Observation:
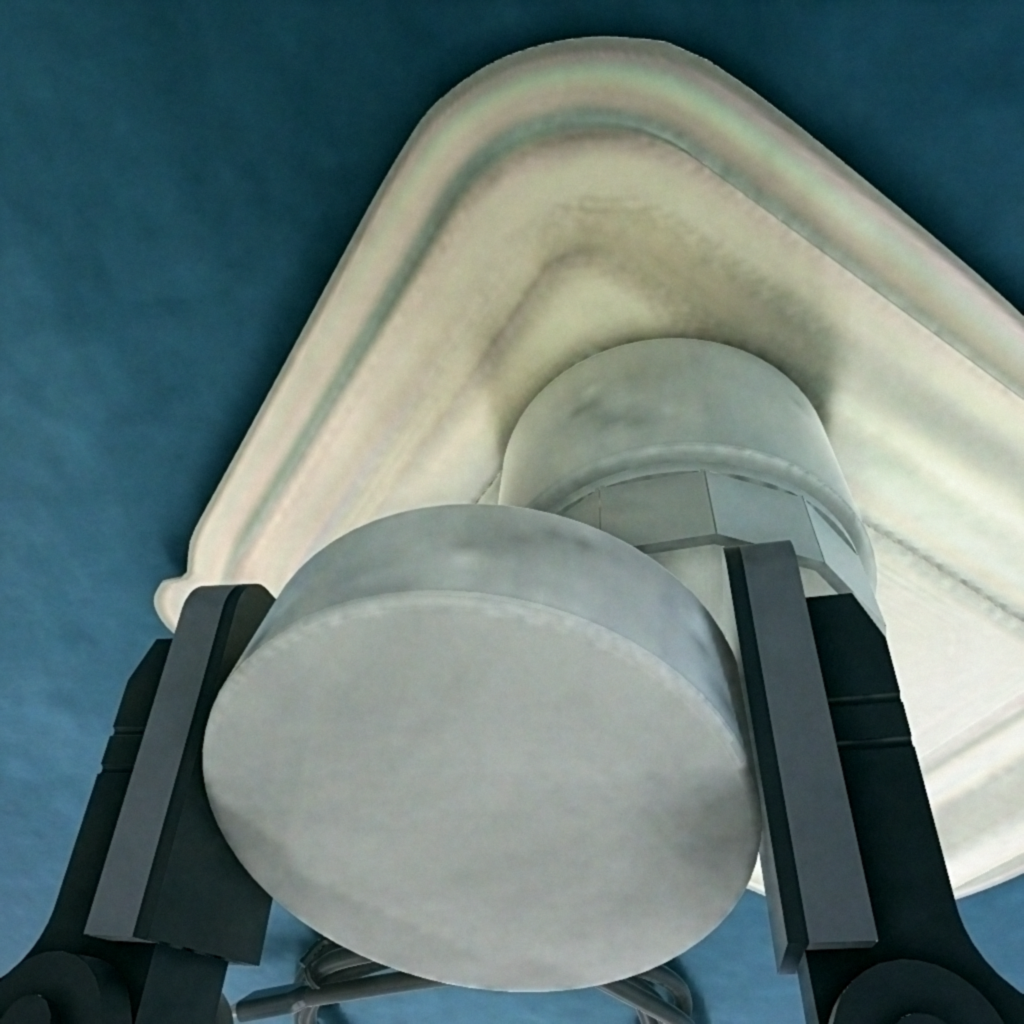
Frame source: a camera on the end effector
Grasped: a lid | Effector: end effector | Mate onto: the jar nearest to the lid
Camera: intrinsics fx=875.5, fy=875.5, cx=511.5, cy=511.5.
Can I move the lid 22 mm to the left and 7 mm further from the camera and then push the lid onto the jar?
Not yet. That move goes the wrong way. Swing the lid's back end 4° to the right and 7° further from the camera, pivoting on its leading end. Shift the lid 22 mm to the right and 7 mm further from the camera. Then slide it straight on.
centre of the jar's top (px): [687, 687]
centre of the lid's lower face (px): [496, 710]
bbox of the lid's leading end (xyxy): [262, 499, 745, 871]
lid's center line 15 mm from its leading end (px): [473, 819]
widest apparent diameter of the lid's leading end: 489 px
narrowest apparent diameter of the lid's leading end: 363 px
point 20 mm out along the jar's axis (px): [706, 834]
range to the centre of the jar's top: 11.1 cm
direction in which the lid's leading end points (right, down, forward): [0.13, -0.50, 0.85]
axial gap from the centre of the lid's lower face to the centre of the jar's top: 9 mm
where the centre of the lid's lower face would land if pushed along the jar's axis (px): [502, 649]
